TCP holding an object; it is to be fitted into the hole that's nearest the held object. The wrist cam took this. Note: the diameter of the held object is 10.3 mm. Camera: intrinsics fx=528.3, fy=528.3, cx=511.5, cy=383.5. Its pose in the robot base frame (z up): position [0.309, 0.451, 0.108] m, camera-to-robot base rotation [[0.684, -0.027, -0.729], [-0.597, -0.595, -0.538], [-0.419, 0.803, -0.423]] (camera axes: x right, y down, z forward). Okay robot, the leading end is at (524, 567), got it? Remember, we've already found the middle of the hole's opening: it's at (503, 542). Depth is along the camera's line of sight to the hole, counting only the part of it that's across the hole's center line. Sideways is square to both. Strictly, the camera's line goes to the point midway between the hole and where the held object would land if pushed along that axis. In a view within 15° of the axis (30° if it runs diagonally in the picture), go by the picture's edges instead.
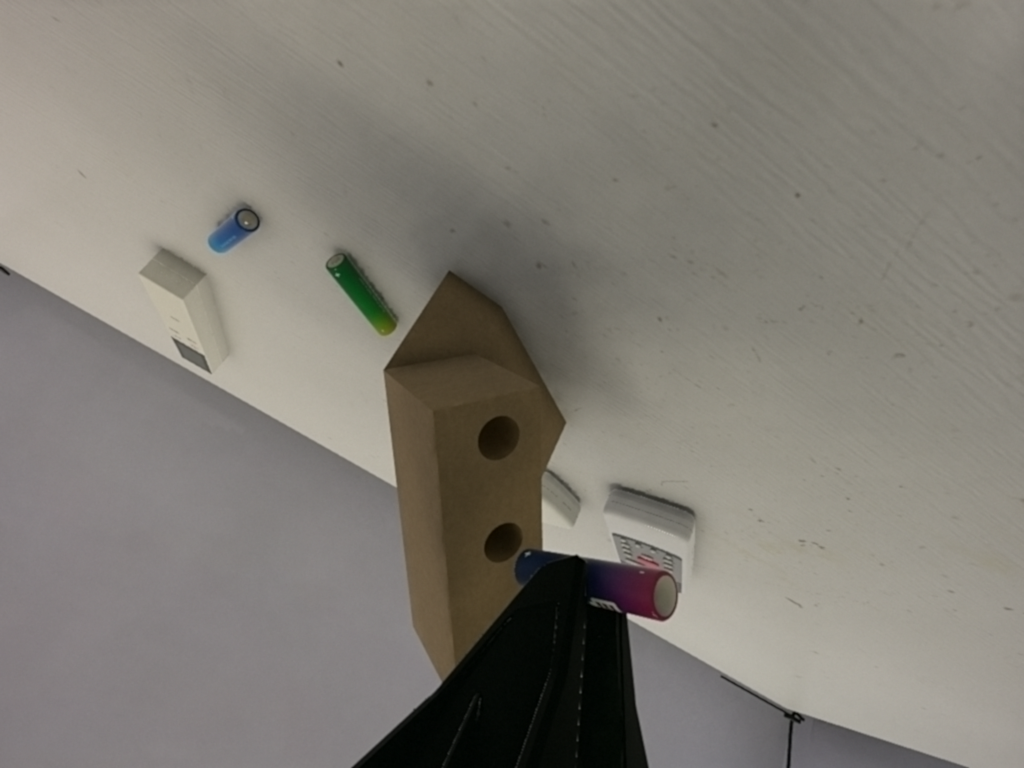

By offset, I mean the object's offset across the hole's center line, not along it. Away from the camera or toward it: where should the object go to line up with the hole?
Away from it
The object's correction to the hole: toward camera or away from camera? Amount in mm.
Away from camera, 7.8 mm.
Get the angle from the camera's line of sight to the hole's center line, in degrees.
43.2
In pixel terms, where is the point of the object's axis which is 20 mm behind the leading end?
(579, 578)
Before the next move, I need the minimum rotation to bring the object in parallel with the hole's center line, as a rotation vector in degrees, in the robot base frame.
[2, -24, -5]
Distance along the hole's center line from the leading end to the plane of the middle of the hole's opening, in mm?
20.8 mm
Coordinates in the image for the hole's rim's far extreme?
(514, 554)
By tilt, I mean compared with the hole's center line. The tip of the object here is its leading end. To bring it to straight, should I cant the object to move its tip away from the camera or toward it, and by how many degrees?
Tip toward the camera, 9.8°
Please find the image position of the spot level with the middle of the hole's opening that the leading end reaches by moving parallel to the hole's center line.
(489, 529)
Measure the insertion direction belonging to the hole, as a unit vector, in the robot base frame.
[-0.93, 0.00, -0.36]
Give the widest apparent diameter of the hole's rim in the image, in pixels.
45
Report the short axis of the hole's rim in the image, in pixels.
33
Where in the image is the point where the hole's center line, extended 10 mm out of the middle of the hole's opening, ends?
(519, 560)
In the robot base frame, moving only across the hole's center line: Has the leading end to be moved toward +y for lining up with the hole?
no
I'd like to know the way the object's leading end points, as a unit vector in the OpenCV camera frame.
[-0.64, 0.13, 0.75]
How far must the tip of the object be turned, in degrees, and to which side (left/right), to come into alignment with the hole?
22.8 degrees, right
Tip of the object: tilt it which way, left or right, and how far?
22.8° to the right
